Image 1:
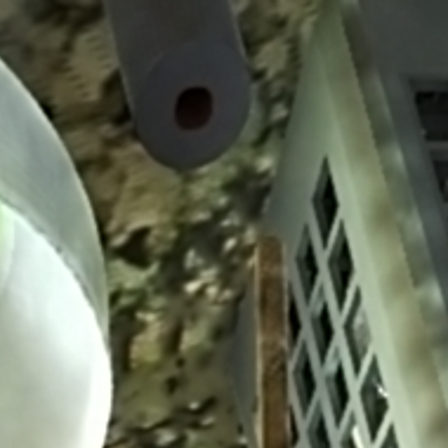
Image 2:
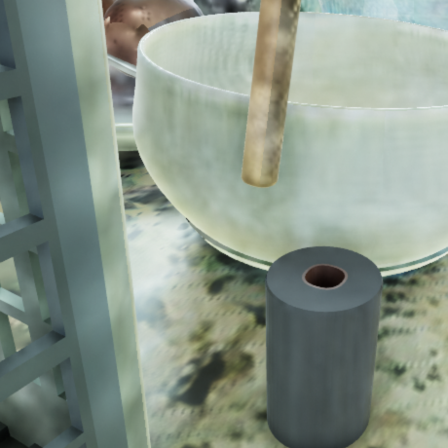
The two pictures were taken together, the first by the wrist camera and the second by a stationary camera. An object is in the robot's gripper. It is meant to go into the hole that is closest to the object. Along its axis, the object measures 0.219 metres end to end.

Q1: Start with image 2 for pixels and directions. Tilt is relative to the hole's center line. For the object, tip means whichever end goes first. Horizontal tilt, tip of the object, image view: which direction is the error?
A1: Left
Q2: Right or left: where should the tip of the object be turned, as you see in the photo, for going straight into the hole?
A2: right
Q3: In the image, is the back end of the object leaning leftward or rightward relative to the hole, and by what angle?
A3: Rightward, 7°
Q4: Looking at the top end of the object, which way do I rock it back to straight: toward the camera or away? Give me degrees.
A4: Toward the camera, 10°
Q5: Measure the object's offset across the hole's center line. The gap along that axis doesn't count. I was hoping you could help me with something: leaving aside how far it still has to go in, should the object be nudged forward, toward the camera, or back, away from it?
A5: back
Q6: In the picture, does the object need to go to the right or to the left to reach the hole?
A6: It needs to go to the right.
